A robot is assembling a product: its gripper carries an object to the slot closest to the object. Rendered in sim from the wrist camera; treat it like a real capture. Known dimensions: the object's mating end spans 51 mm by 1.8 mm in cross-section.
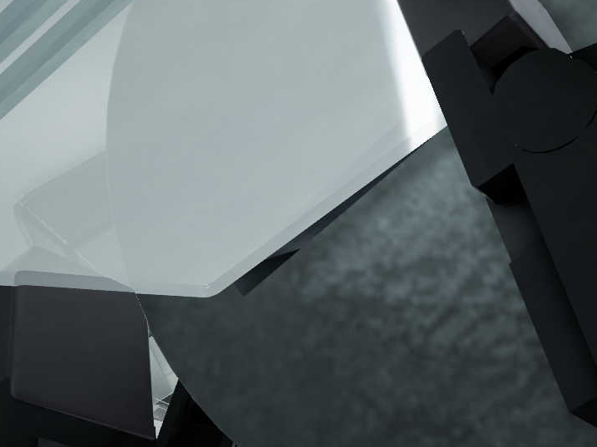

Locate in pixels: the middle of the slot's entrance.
(358, 178)

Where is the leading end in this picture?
(354, 187)

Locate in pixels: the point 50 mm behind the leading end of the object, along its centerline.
(18, 95)

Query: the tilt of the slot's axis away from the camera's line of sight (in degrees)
33 degrees

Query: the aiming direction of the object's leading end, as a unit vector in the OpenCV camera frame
[0.47, 0.18, 0.86]

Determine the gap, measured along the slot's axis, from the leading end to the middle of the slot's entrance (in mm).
5.1 mm

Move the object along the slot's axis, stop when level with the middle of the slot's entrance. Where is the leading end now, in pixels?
(375, 181)

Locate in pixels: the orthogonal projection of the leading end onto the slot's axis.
(336, 183)

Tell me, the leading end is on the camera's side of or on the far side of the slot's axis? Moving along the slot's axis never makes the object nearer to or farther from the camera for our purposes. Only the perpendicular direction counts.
camera's side

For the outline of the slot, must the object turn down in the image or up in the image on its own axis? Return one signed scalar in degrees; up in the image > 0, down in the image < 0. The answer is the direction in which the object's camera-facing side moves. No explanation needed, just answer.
+1

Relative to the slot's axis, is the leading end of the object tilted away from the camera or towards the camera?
away

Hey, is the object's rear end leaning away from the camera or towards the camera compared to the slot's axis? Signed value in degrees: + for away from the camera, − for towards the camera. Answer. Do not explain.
-4

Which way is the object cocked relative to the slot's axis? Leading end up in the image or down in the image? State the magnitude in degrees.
down, 15 degrees
